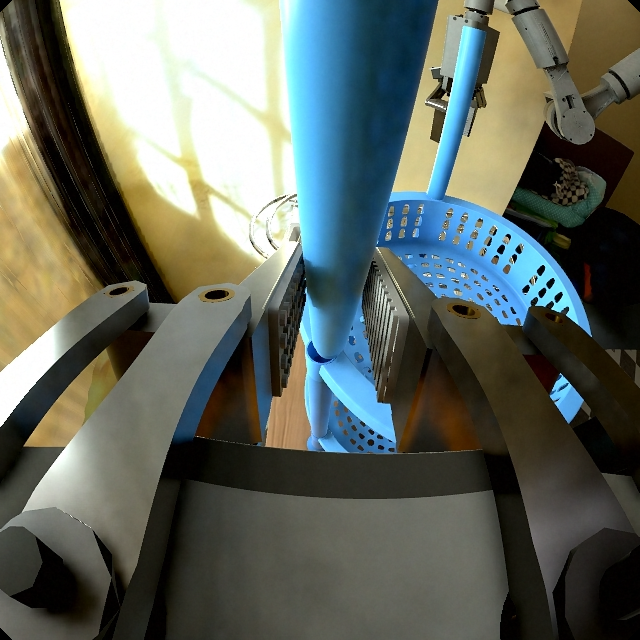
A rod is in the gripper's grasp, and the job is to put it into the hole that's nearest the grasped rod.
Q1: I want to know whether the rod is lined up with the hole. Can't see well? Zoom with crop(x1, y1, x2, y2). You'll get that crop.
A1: crop(280, 260, 390, 370)
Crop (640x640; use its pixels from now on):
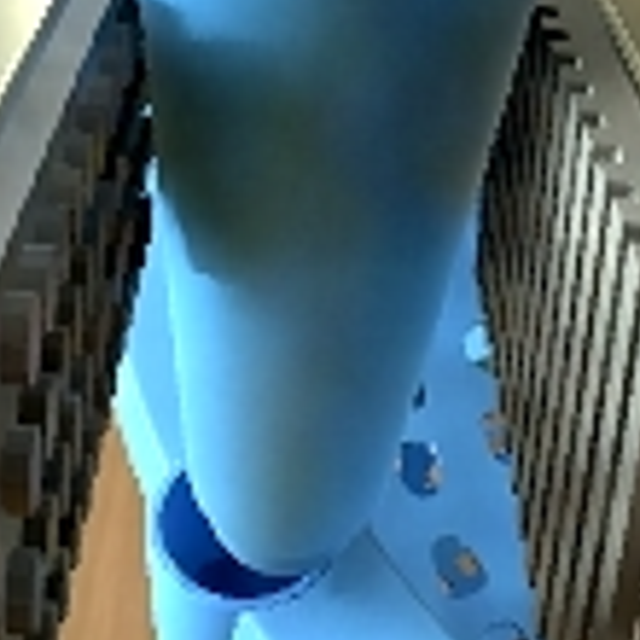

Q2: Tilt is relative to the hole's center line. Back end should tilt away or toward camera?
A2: away

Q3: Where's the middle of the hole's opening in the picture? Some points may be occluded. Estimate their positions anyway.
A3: (244, 522)

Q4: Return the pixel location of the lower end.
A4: (285, 503)

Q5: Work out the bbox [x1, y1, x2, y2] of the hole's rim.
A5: [160, 450, 328, 597]

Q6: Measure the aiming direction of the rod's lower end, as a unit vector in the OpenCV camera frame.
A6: [0.00, 0.33, 0.94]

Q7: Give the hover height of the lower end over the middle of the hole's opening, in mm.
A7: 4.4 mm

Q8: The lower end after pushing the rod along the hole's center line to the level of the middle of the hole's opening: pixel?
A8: (283, 522)
